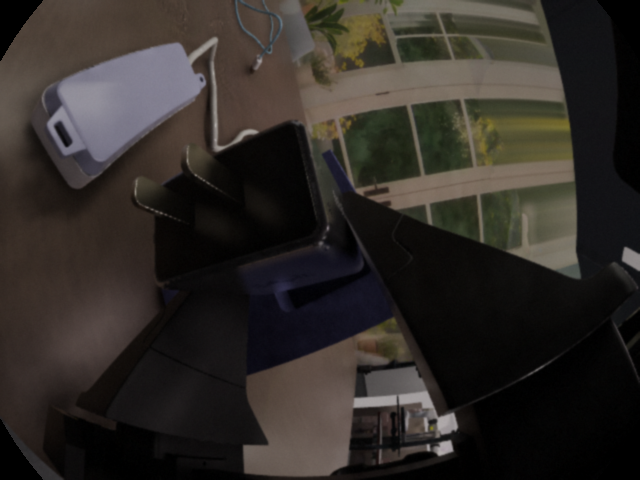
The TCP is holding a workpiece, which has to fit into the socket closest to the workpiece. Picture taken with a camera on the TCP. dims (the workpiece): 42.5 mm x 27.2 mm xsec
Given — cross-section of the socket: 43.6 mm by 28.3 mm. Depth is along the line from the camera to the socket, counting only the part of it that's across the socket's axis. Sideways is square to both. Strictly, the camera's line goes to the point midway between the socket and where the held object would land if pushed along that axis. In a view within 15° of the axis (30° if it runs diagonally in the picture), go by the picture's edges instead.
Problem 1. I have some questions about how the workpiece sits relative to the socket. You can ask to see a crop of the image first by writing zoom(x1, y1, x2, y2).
zoom(50, 110, 370, 430)
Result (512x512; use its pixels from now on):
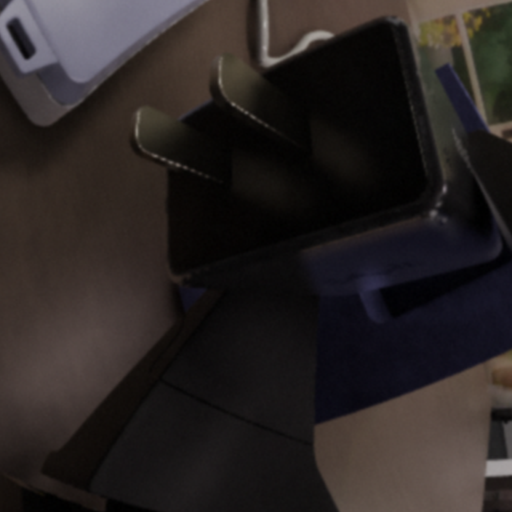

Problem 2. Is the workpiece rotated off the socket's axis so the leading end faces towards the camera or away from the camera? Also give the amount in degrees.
Towards, 1 degree

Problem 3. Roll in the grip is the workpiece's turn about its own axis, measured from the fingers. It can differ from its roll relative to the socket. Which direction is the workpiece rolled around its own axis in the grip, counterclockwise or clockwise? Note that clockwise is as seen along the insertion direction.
Clockwise
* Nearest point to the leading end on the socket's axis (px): [407, 240]
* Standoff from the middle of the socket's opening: 12.6 mm
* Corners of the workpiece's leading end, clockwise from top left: [320, 196], [476, 146], [506, 257], [336, 298]
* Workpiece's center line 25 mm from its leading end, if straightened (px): [361, 201]
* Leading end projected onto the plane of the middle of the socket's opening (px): [419, 231]

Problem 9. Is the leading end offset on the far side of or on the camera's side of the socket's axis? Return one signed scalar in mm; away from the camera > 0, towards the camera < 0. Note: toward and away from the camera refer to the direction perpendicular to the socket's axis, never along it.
2.4

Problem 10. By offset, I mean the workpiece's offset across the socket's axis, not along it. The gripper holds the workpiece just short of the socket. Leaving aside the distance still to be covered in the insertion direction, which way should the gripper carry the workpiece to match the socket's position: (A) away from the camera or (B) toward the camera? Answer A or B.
B
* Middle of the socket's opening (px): [422, 246]

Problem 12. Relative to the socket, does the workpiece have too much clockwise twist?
Yes.

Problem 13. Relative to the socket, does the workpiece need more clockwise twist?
No.
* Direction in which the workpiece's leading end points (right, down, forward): [0.27, 0.21, 0.94]
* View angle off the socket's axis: 17 degrees
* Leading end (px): [404, 224]
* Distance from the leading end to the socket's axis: 3.9 mm
